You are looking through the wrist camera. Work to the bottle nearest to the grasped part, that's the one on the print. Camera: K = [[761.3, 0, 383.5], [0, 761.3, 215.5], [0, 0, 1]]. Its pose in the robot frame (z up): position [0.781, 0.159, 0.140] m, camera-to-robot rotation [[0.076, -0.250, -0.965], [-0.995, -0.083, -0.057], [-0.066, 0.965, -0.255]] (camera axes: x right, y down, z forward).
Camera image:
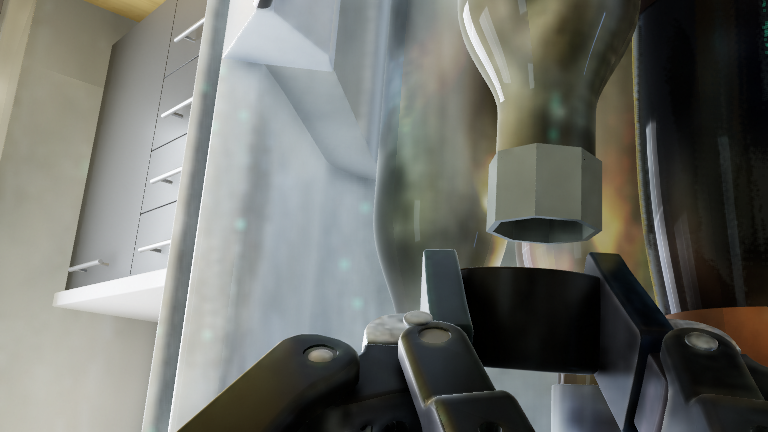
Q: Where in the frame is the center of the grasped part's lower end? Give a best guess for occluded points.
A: [527, 274]

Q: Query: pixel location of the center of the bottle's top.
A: [542, 231]

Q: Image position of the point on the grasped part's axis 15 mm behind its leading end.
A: [524, 345]

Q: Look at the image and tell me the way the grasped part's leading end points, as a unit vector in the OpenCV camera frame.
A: [0.07, -0.98, 0.16]

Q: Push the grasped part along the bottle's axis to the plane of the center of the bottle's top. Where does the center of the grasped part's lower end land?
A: [528, 223]

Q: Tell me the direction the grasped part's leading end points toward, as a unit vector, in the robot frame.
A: [0.10, 0.00, -1.00]

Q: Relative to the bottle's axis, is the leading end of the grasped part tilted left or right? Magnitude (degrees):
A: 1° right

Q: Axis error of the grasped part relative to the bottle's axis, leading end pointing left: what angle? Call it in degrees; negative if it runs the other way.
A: -1

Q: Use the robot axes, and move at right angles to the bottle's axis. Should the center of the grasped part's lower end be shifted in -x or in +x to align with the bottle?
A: -x

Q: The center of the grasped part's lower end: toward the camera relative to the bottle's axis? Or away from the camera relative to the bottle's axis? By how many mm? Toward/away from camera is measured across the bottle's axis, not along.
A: 7.6 mm toward

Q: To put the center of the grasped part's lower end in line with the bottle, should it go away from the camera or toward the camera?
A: away

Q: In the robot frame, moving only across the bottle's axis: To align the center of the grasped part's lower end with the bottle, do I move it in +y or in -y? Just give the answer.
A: -y

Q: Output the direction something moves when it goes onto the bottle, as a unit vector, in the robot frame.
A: [0.00, 0.00, -1.00]

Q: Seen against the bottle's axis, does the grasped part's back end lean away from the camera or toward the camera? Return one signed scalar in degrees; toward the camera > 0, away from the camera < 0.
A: -5

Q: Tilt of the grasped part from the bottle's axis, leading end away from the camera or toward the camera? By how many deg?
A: 5° toward

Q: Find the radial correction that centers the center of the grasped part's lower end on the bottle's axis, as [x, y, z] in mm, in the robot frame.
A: [-6.6, -4.9, 0.0]
